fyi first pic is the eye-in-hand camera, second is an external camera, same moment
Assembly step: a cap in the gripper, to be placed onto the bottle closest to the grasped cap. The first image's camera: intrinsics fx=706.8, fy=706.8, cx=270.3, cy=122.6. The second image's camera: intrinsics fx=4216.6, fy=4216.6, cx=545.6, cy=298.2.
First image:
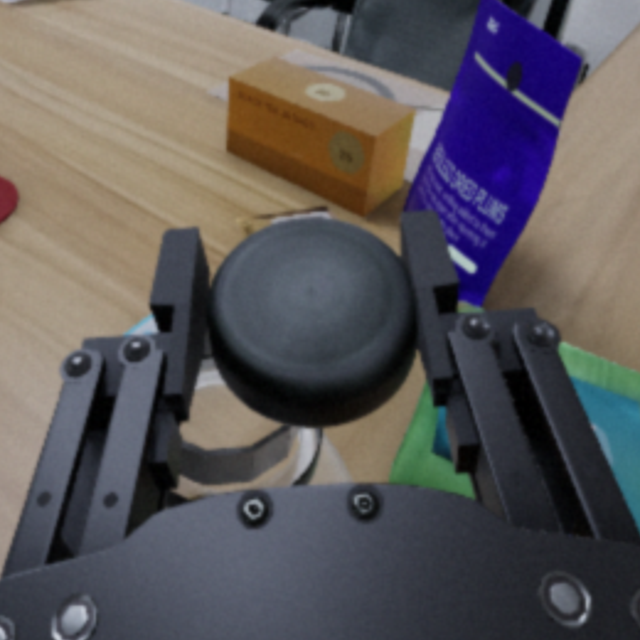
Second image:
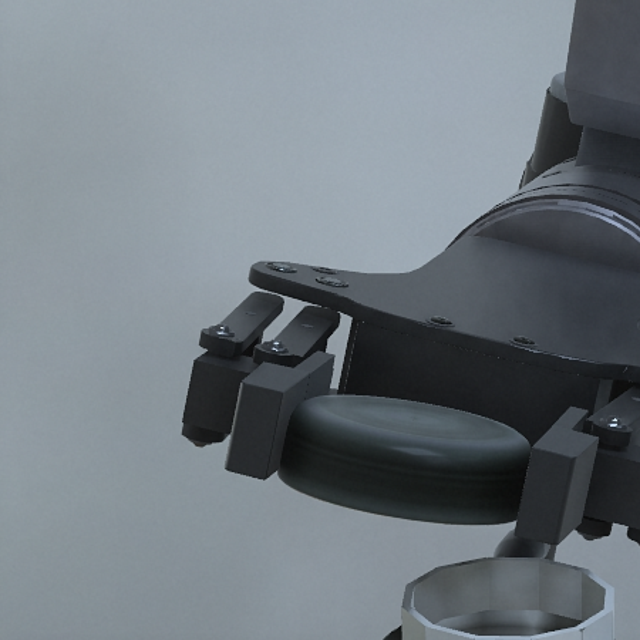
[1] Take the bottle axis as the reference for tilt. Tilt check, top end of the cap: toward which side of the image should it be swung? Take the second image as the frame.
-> Left

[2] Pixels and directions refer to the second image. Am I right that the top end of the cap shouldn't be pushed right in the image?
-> Yes

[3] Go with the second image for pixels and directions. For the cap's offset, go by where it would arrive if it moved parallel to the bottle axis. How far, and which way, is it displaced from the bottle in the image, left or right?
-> 17 mm left

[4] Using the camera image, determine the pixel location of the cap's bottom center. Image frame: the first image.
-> (313, 328)

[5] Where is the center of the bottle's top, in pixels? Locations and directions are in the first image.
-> (221, 382)

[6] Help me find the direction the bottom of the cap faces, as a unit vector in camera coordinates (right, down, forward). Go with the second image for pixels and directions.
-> [-0.16, 0.98, 0.14]

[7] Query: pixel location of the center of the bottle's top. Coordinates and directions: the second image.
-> (508, 597)

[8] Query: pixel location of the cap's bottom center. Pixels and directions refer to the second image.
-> (401, 494)

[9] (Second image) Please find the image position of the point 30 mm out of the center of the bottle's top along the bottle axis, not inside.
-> (507, 426)

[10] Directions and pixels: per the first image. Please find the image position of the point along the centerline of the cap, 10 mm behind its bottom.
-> (311, 299)

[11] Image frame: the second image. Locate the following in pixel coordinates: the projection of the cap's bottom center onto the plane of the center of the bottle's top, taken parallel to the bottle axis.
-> (402, 589)

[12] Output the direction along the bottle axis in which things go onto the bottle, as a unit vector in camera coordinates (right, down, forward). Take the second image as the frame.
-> [0.00, 0.95, 0.32]

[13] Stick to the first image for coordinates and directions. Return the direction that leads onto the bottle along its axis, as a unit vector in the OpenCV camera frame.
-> [-0.06, 0.88, 0.48]

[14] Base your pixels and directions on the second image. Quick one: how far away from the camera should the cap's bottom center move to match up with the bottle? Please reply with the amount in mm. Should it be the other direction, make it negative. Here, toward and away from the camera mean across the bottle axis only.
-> -4

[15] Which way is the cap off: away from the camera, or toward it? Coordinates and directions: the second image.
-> away

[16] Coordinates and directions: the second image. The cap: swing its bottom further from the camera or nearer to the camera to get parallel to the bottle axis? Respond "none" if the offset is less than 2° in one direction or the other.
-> Further

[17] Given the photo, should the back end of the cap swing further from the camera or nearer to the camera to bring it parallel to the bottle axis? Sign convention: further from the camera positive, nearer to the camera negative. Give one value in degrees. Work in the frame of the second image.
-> -11

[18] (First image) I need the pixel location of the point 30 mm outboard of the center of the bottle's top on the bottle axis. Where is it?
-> (226, 272)

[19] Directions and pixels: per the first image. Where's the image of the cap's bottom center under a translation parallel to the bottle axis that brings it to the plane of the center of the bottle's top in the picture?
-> (305, 386)
